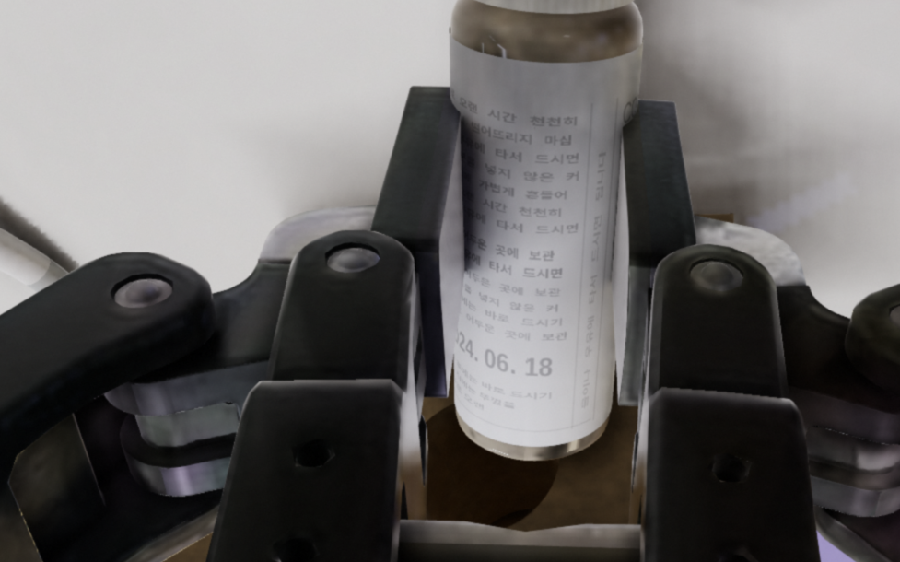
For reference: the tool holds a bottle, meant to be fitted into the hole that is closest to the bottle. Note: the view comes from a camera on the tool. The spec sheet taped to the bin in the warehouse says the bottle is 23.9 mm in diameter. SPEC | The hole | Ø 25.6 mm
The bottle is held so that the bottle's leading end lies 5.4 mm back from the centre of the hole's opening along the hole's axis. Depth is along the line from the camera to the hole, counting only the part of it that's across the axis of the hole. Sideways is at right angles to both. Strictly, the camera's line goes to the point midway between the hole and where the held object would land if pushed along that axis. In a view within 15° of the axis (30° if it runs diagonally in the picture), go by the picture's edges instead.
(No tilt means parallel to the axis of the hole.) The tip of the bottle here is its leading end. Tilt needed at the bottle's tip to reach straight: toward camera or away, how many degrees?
Away, 15.1°
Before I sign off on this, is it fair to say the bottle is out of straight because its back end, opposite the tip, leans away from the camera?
Yes
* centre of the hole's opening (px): (479, 462)
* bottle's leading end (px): (532, 418)
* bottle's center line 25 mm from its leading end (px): (537, 275)
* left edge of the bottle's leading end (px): (458, 428)
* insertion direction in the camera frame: [0.17, 0.59, 0.79]
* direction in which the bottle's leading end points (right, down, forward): [-0.05, 0.83, 0.55]
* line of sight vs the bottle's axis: 53.6°
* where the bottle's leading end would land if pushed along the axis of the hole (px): (539, 436)
